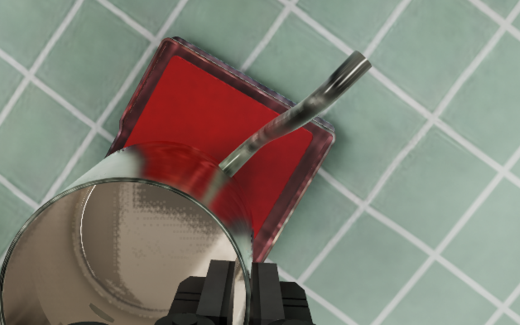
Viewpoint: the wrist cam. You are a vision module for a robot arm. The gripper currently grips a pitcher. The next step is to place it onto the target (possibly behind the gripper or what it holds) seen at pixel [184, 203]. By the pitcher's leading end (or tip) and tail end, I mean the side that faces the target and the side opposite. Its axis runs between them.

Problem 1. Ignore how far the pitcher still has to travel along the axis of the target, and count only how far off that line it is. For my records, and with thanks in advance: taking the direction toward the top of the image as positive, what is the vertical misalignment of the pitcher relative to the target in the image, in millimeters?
-6 mm
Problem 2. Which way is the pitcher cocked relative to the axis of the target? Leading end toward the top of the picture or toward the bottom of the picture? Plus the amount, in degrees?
0.0 degrees
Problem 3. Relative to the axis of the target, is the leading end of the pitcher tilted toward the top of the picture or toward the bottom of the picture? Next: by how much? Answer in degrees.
0.0 degrees
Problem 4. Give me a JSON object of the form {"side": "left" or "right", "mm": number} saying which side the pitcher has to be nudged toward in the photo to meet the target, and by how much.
{"side": "right", "mm": 3}
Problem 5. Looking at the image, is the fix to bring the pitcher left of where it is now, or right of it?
The fix is to bring it right.
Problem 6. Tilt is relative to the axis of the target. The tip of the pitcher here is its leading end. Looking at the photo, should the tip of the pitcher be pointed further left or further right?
It should be pointed further right.
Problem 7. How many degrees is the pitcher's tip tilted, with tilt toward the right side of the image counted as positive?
-7.9°
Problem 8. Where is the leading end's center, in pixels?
(162, 230)
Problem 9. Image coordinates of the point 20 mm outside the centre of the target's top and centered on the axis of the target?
(173, 212)
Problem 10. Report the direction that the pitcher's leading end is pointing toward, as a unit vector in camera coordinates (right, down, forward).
[-0.04, -0.10, 0.99]
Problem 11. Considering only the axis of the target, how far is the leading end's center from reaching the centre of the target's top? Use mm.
28 mm
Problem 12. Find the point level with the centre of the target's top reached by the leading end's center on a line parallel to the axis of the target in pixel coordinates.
(178, 216)
